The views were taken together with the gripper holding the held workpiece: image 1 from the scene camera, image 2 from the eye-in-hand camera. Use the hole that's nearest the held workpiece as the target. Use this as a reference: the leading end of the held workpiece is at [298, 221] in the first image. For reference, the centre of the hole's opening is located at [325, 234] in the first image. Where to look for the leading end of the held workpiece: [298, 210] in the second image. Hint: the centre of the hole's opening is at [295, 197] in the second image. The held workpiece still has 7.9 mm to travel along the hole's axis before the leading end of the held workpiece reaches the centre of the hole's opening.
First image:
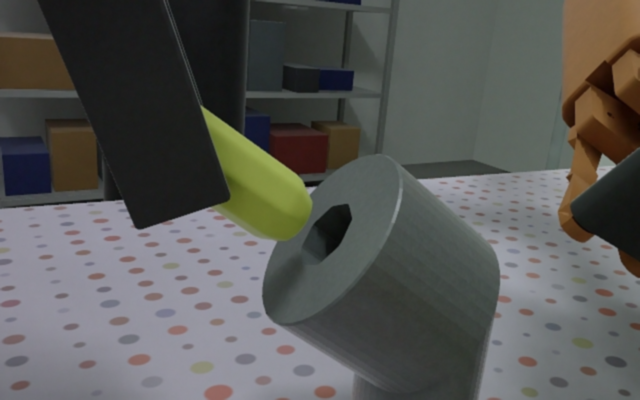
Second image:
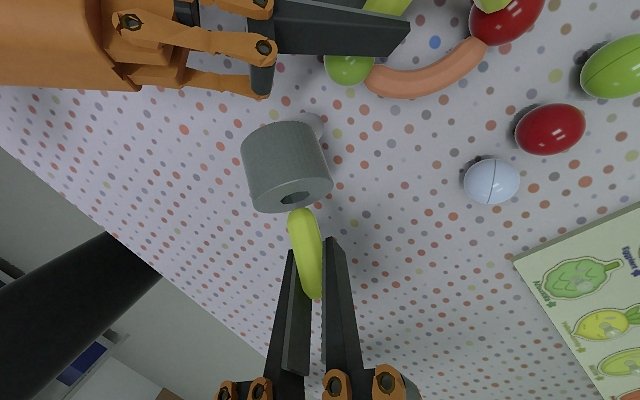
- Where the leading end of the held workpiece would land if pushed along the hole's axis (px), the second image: [295, 198]
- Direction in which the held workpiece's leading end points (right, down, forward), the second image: [-0.27, -0.93, 0.24]
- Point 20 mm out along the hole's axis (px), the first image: [267, 191]
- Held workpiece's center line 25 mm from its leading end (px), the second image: [308, 248]
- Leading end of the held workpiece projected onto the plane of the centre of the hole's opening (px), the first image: [320, 237]
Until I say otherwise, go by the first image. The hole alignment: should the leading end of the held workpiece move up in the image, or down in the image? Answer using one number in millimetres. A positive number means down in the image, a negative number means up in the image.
-1.4
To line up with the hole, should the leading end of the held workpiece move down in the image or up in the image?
Up
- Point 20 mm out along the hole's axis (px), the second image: [304, 227]
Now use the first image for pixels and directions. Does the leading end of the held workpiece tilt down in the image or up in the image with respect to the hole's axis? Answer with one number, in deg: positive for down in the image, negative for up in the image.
-2
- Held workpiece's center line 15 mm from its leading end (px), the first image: [252, 189]
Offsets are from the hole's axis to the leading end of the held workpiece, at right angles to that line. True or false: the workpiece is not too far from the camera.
False
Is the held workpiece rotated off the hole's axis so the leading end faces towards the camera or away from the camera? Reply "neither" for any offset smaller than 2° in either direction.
Towards
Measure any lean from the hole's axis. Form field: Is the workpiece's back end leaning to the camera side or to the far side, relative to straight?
The back end leans 4° to the far side.
